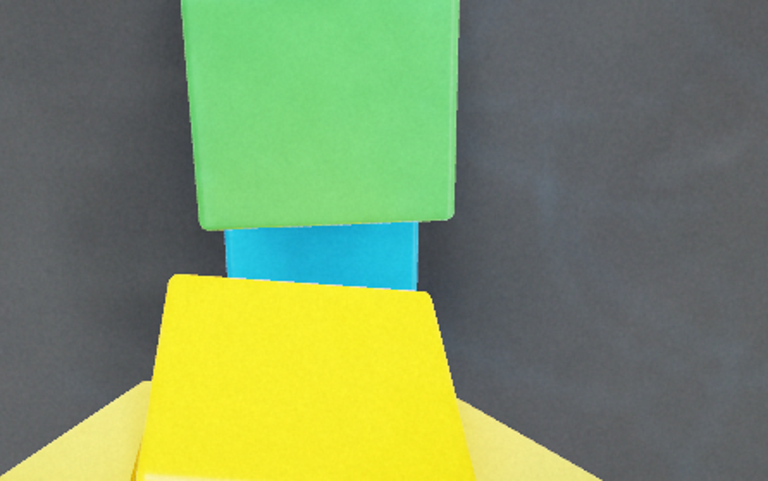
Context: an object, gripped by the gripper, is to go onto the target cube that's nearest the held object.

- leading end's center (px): [289, 380]
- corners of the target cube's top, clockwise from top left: [218, 152], [422, 145], [418, 318], [228, 323]
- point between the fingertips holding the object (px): [292, 464]
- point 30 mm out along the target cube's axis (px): [337, 364]
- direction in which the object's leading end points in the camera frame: [0.03, -0.40, 0.92]
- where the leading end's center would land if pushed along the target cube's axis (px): [282, 236]
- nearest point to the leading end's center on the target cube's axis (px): [340, 383]
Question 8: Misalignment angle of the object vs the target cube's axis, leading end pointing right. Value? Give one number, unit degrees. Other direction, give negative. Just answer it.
+1.3
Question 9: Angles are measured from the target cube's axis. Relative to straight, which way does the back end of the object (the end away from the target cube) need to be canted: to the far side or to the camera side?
Camera side
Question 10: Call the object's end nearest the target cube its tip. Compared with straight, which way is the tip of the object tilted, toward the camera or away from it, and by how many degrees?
Toward the camera, 3.2°
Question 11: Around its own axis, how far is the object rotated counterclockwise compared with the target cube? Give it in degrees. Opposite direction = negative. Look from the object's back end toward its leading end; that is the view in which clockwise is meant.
-6.3
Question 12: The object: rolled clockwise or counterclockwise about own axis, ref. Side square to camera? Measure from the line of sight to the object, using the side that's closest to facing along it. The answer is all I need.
clockwise
